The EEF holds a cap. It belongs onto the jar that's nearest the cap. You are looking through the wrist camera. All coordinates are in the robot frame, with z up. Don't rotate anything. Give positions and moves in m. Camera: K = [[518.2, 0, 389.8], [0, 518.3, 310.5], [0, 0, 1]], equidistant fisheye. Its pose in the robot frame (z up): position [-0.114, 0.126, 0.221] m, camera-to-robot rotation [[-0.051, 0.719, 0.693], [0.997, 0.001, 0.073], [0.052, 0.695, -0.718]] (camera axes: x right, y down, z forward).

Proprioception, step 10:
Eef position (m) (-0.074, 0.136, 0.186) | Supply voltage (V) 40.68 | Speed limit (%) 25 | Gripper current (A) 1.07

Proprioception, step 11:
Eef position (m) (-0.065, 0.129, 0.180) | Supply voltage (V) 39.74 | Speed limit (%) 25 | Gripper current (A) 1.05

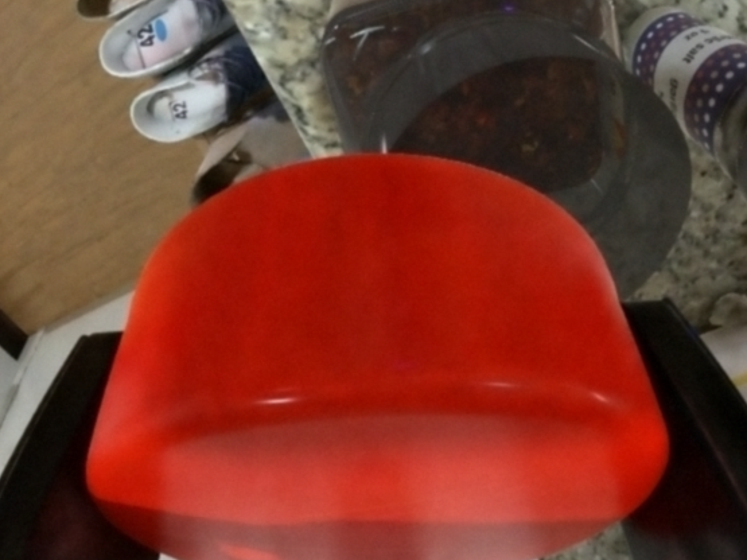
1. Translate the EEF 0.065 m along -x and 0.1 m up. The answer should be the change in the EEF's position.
(-0.065, 0.000, 0.100)

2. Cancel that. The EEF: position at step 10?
(-0.074, 0.136, 0.186)

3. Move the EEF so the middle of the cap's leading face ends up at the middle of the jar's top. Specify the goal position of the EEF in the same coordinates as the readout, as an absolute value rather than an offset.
(-0.071, 0.154, 0.160)
